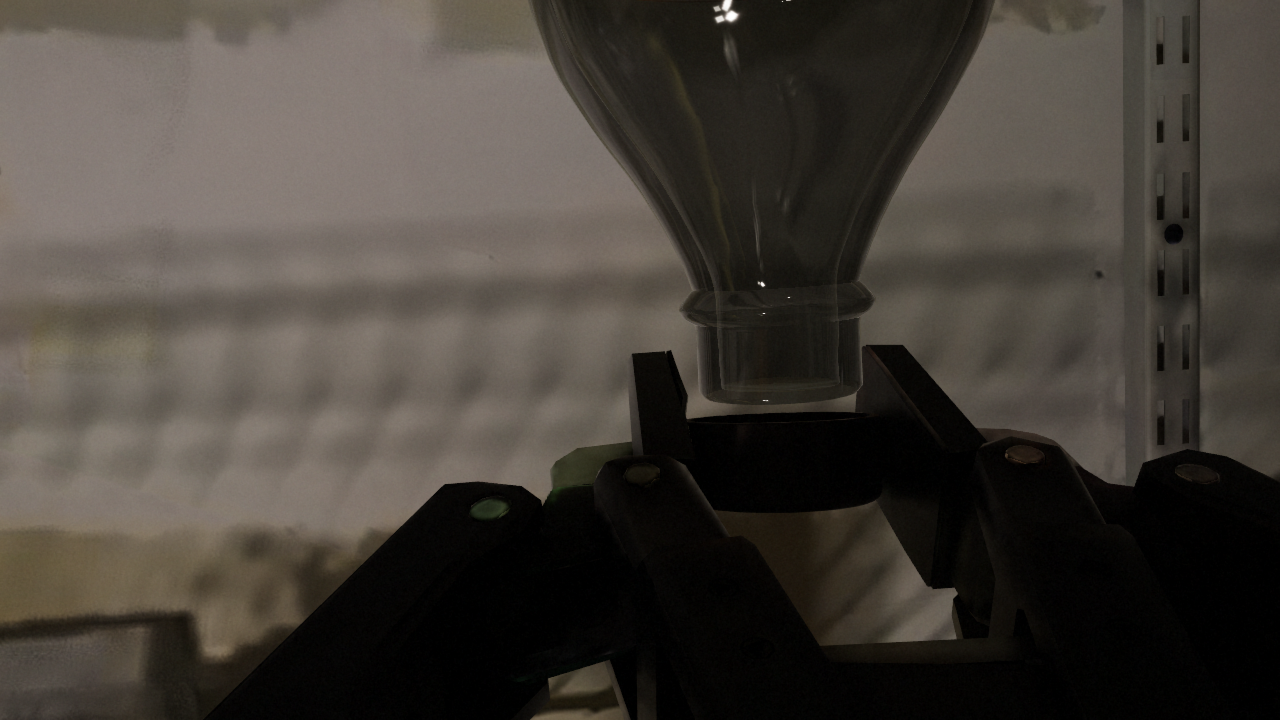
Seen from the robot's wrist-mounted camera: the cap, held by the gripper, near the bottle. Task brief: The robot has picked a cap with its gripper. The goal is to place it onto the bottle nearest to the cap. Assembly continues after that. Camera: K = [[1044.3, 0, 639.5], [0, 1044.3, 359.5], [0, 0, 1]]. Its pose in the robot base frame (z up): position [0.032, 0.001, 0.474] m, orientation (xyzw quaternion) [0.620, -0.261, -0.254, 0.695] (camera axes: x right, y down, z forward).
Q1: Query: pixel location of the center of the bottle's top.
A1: (779, 394)

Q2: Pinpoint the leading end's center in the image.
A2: (779, 417)

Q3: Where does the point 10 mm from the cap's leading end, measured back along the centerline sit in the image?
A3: (782, 482)

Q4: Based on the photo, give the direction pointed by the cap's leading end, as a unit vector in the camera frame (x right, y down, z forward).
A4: [-0.04, -1.00, 0.01]

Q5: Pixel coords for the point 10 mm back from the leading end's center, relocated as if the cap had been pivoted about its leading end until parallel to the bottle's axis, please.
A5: (781, 481)

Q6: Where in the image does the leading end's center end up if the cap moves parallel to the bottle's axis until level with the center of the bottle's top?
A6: (778, 393)

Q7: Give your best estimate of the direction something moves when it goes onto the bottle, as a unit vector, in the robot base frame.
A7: [0.00, 0.00, -1.00]

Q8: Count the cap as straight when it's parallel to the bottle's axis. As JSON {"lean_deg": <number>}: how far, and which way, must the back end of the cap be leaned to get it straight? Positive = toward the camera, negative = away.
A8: {"lean_deg": -6}

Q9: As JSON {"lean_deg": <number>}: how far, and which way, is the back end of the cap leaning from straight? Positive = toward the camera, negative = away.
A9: {"lean_deg": 6}

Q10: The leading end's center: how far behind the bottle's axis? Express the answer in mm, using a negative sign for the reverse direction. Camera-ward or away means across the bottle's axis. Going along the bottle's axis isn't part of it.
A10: 1

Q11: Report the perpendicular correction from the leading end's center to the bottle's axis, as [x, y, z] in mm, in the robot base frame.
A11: [0.5, 0.5, 0.0]

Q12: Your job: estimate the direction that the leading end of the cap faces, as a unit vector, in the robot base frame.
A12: [-0.06, -0.08, -0.99]

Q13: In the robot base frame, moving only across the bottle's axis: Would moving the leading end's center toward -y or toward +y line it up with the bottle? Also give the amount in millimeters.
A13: +y, 1 mm
